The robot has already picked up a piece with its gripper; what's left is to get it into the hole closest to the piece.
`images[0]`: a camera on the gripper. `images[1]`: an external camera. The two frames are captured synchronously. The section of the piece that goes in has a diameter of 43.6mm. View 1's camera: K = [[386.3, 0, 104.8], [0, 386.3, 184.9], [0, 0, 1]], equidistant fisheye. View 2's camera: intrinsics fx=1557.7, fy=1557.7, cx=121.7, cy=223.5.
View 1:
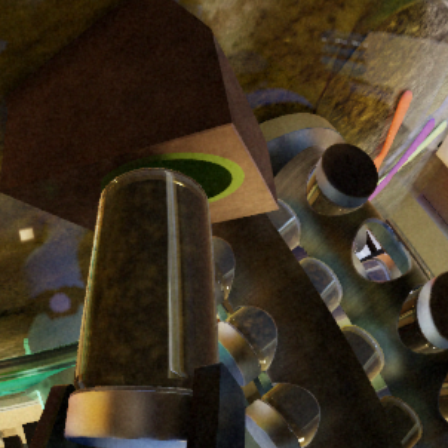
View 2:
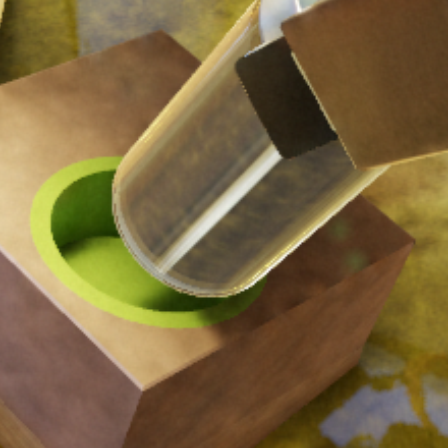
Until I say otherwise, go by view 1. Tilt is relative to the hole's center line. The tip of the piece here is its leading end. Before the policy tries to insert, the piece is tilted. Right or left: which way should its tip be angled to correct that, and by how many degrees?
Left, 3 degrees
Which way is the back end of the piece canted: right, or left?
It's canted left.
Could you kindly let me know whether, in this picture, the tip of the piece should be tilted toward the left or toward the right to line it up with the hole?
The tip should be tilted toward the left.
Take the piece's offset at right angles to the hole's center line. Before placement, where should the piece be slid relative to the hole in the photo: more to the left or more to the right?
It should be slid more to the right.
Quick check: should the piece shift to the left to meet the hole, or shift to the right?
It should shift to the right.
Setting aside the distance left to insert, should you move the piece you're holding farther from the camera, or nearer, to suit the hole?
Farther
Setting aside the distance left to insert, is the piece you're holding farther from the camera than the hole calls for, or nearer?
Nearer
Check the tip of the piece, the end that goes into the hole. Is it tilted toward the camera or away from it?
Away from it
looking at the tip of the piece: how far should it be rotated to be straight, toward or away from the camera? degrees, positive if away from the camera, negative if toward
-21°
